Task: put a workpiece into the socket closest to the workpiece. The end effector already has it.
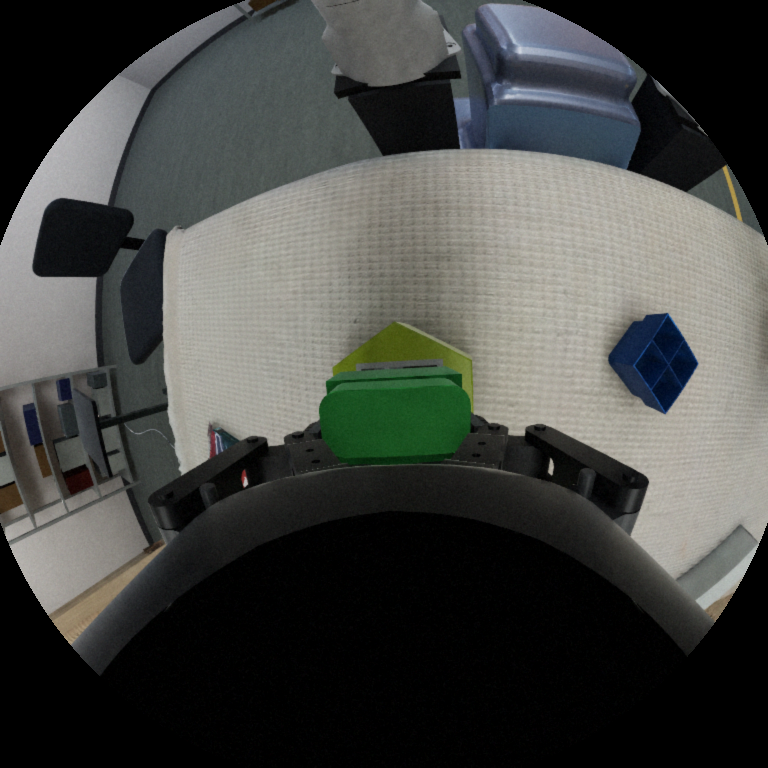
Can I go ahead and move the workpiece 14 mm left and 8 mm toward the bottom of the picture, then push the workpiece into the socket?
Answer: Not yet. Tilt the workpiece's tail end 15 degrees left, pivoting on its leading end. Then make that move, and slide it straight in.
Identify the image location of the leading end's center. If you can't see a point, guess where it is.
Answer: (395, 420)
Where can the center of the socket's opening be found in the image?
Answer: (400, 405)
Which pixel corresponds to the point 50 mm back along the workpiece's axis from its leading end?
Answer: (397, 453)
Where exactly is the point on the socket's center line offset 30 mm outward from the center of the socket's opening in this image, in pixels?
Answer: (391, 414)
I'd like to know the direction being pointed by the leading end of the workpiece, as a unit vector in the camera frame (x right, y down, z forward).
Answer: [0.03, -0.16, 0.99]
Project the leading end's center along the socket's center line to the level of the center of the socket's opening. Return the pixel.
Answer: (416, 397)
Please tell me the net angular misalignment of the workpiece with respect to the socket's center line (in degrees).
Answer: 15 degrees
